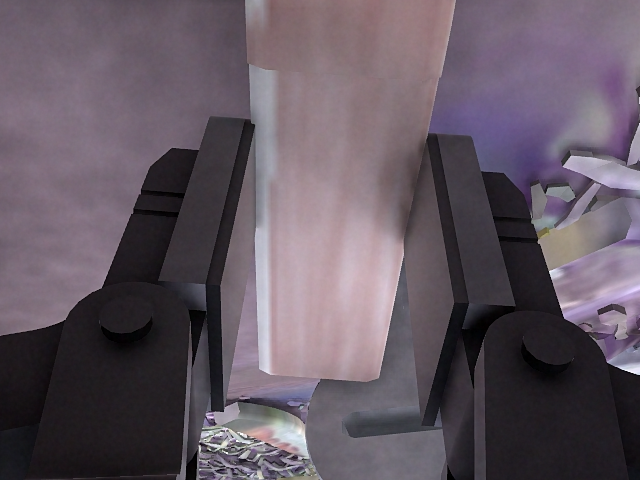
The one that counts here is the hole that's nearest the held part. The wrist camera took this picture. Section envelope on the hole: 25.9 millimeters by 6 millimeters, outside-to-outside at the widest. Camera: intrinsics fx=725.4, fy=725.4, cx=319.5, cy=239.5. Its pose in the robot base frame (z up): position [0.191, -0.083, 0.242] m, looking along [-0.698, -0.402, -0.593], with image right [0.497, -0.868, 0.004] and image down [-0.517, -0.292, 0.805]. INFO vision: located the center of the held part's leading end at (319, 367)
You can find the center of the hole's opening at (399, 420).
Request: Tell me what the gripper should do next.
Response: Tilt the held part's tail end 16 degrees to the left, pivoting on its leading end. Twist it 4 degrees anticlockwise, as seen from its tail end. Move the held part 11.7 mm to the right and 9.9 mm nearer to the camera. Then slide it straight in.

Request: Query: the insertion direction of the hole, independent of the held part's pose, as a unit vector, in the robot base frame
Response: [-0.74, -0.67, 0.00]

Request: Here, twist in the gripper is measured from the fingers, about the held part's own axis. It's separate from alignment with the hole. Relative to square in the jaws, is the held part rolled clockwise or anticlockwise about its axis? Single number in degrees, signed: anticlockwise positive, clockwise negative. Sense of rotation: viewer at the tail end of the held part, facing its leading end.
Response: -1

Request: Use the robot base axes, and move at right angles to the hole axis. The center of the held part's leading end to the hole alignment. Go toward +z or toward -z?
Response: +z

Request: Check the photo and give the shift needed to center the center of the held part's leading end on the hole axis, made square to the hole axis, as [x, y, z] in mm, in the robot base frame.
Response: [9.5, -10.6, 5.7]

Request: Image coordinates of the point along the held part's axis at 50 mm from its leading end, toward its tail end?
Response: (333, 198)

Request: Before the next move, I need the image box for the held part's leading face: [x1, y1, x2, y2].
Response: [259, 354, 378, 382]

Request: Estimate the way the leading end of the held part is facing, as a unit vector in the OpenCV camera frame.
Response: [-0.05, 0.66, 0.75]

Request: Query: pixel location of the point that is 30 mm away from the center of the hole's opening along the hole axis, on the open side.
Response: (379, 358)

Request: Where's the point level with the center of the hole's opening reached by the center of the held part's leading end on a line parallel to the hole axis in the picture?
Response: (335, 401)

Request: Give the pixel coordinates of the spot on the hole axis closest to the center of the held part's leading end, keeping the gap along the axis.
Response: (389, 386)
